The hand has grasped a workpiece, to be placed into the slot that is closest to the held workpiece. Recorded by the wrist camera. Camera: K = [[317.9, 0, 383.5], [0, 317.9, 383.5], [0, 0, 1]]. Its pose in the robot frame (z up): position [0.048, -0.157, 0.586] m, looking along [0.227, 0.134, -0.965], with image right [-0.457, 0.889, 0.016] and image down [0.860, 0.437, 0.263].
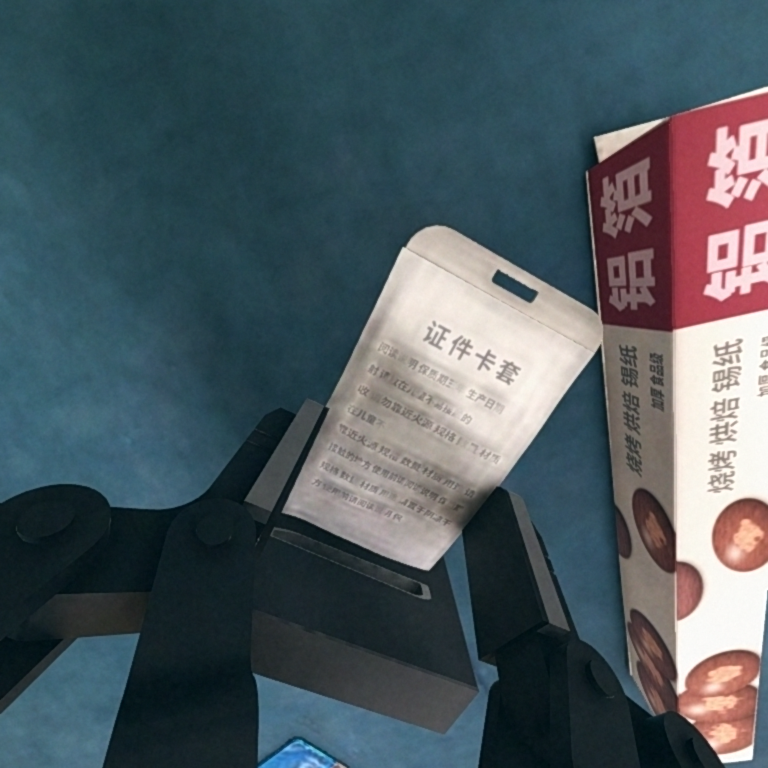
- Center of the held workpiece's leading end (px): [356, 542]
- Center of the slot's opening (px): [350, 562]
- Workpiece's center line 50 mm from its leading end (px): [428, 423]
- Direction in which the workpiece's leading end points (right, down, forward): [-0.44, 0.84, 0.31]
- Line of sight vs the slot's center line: 48.9°
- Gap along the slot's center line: 13 mm
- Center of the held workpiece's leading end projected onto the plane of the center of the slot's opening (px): [339, 570]
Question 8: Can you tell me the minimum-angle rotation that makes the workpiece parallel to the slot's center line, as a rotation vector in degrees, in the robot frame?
[0, -5, -1]
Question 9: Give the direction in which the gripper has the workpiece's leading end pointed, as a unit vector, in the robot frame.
[1.00, 0.01, -0.08]
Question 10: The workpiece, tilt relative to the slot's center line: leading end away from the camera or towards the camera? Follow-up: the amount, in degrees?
Away, 4.7°
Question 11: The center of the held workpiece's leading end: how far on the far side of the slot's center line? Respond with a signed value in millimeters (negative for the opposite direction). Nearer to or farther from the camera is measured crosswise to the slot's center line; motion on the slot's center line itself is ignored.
-6
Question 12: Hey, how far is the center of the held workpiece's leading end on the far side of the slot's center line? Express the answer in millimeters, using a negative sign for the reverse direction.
-6
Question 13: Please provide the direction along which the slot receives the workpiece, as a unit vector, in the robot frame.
[1.00, 0.00, 0.00]
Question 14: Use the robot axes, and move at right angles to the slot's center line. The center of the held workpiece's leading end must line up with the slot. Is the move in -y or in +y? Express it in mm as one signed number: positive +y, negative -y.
4
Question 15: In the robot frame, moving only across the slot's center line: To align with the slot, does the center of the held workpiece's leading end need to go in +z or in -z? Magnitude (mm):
-z, 5 mm
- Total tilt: 4.8°
